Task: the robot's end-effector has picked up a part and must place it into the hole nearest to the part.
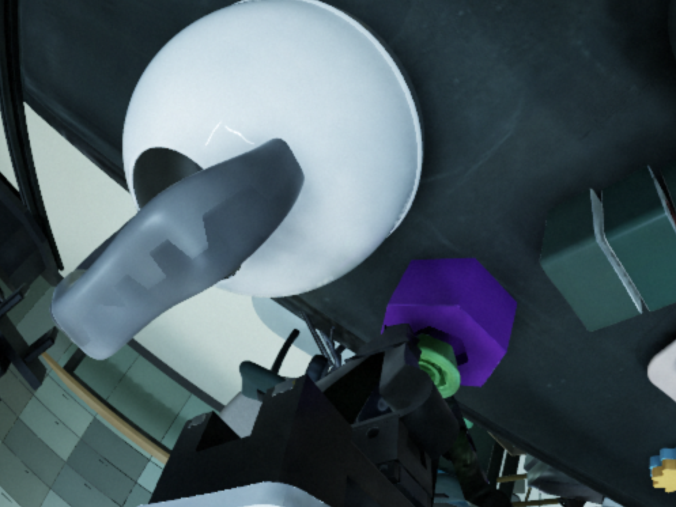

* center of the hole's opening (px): (437, 349)
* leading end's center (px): (430, 354)
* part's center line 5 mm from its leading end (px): (427, 362)
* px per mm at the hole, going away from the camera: 1.3
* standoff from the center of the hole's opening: 2 mm
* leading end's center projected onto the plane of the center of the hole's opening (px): (431, 350)
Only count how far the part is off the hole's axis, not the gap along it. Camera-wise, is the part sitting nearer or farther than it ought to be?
farther
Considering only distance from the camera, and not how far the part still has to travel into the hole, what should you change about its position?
Move it closer to the camera
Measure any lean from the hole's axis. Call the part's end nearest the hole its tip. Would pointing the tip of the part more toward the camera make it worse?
No
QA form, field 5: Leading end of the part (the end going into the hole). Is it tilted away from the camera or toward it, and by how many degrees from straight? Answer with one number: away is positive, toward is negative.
5°
